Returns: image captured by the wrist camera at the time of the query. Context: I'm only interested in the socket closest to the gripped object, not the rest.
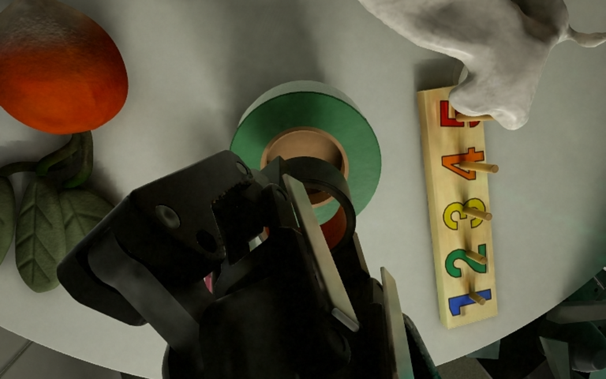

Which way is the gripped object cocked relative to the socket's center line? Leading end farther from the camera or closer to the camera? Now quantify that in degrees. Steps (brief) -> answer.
If it were straight, the gripped object would be seen about 25° from end-on
It's seen about 30° from end-on
Its tail end leans 30 - 25 = 5° farther from the camera, so its leading end points closer to the camera
=> Closer, 5°
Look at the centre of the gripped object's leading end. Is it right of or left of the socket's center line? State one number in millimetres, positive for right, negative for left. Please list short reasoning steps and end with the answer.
Leading end at x=304, y=197, socket at x=304, y=169
Gap along the axis ≈ 31.7 mm
Pushed straight in, it lands at x=304, y=174
Its miss has a component of 0.6 px left
Scale that way ≈ 1.7 px/mm
Offset = 0.6 / 1.7 = 0.4 mm
=> -0.4
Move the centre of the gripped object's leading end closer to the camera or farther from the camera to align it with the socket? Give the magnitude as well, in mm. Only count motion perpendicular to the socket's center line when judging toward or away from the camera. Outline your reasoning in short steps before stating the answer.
Leading end at x=304, y=197, socket at x=304, y=169
Gap along the axis ≈ 31.7 mm
Pushed straight in, it lands at x=304, y=174
Its miss has a component of 4.7 px farther from the camera
Scale that way ≈ 1.58 px/mm
Offset = 4.7 / 1.58 = 3.0 mm
=> Closer, 3.0 mm
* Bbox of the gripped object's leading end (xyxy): [259, 155, 349, 234]
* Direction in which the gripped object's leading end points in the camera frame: [-0.01, -0.48, 0.88]
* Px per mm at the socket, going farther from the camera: 1.6
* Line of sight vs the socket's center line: 21°
